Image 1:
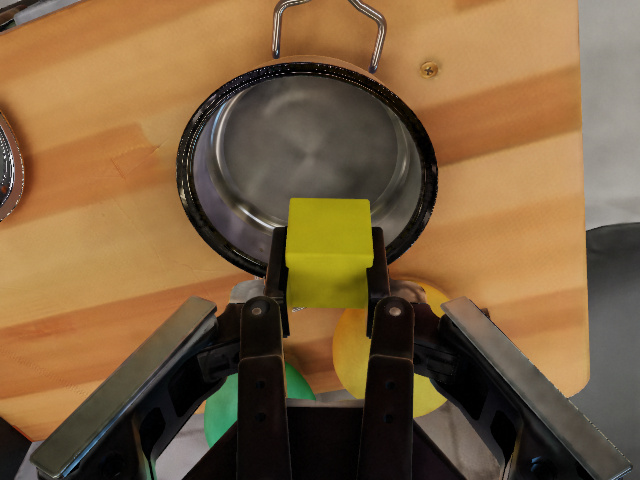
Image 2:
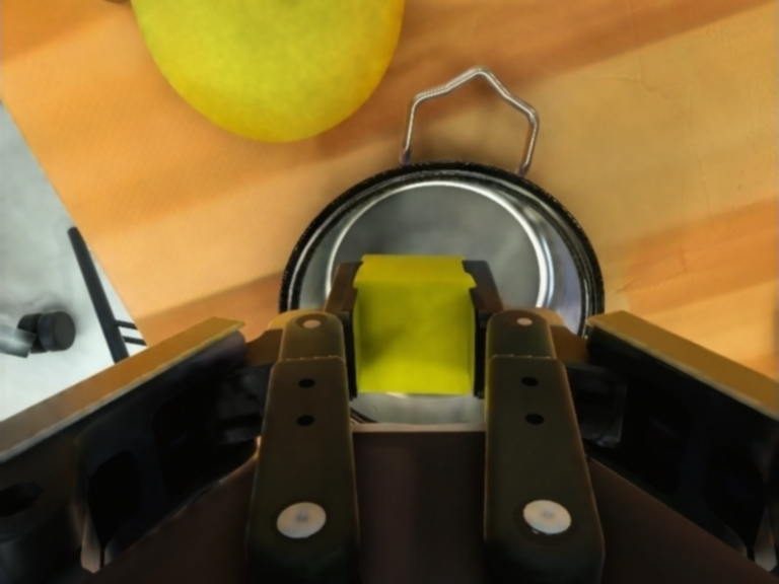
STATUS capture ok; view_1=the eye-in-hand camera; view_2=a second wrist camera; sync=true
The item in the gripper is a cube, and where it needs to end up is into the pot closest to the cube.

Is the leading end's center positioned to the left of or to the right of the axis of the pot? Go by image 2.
left

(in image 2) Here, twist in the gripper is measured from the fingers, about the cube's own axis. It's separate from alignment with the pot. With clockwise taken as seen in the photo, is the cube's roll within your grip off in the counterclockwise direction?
No

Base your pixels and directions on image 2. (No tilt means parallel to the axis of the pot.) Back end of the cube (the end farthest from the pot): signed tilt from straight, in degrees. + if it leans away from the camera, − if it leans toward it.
-7.5°

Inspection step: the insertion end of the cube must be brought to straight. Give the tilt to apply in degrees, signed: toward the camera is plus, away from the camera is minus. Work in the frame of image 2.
7.5°

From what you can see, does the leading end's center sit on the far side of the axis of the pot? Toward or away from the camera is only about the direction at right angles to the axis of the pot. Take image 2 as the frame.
no

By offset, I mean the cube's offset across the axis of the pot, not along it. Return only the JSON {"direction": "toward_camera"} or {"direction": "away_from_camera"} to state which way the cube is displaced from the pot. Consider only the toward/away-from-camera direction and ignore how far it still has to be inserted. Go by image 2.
{"direction": "toward_camera"}

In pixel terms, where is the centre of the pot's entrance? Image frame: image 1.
(306, 192)

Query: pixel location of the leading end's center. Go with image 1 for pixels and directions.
(328, 225)

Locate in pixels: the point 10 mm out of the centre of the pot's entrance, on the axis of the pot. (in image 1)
(304, 207)

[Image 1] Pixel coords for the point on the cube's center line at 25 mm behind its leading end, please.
(328, 274)

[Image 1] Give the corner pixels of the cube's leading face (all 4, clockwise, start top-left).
(289, 196), (369, 197), (363, 251), (292, 250)

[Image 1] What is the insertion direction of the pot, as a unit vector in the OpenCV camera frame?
[0.04, -0.62, 0.78]

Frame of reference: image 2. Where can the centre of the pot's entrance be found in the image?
(440, 324)

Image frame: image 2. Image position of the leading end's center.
(412, 303)

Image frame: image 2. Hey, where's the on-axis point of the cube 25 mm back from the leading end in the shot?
(413, 334)

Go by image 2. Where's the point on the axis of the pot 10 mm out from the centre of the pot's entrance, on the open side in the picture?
(443, 339)

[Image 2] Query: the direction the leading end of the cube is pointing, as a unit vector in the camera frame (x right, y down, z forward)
[0.03, -0.28, 0.96]

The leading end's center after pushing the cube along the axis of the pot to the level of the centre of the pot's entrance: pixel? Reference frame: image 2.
(411, 293)

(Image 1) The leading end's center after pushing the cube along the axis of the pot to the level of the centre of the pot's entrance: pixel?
(329, 214)

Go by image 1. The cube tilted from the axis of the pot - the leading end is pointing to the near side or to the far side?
near side

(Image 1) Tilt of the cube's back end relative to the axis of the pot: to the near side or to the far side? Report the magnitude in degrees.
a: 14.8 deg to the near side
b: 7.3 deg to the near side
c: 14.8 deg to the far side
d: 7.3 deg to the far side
d
